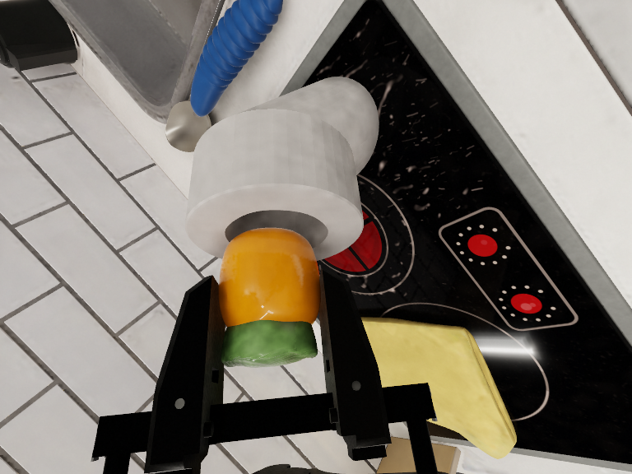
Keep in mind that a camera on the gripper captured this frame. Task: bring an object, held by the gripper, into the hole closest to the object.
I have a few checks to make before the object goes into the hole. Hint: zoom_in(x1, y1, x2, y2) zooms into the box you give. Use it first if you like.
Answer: zoom_in(130, 130, 410, 410)
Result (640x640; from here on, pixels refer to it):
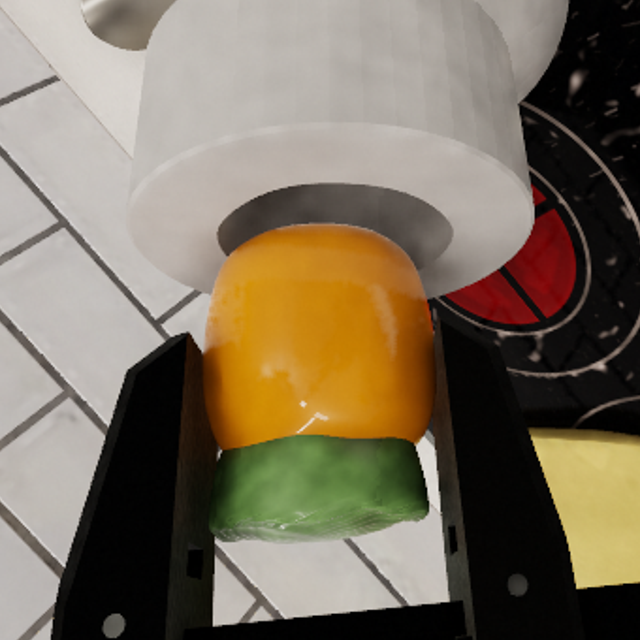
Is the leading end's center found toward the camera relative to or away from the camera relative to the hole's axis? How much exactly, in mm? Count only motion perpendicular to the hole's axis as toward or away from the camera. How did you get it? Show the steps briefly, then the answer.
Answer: Leading end at x=321, y=254, hole at x=337, y=242
Gap along the axis ≈ 0.4 mm
Pushed straight in, it lands at x=321, y=252
Its miss has a component of 10.1 px away from the camera
Scale that way ≈ 2.47 px/mm
Offset = 10.1 / 2.47 = 4.1 mm
=> away, 4.1 mm
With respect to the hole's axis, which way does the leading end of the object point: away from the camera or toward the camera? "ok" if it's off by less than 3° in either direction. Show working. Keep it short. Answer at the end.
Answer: If it were straight, the object would be seen about 64° from end-on
It's seen about 66° from end-on
Its rear end leans 66 - 64 = 2° away from the camera, so its leading end points toward the camera
=> ok
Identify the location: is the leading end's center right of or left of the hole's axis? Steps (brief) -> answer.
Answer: Leading end at x=321, y=254, hole at x=337, y=242
Gap along the axis ≈ 0.4 mm
Pushed straight in, it lands at x=321, y=252
Its miss has a component of 16.5 px left
Scale that way ≈ 5.66 px/mm
Offset = 16.5 / 5.66 = 2.9 mm
=> left
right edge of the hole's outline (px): x=452, y=240
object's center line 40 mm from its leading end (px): x=322, y=486
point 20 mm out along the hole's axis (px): x=339, y=351
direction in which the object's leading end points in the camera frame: [-0.06, -0.91, 0.41]
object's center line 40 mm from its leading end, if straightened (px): x=323, y=485
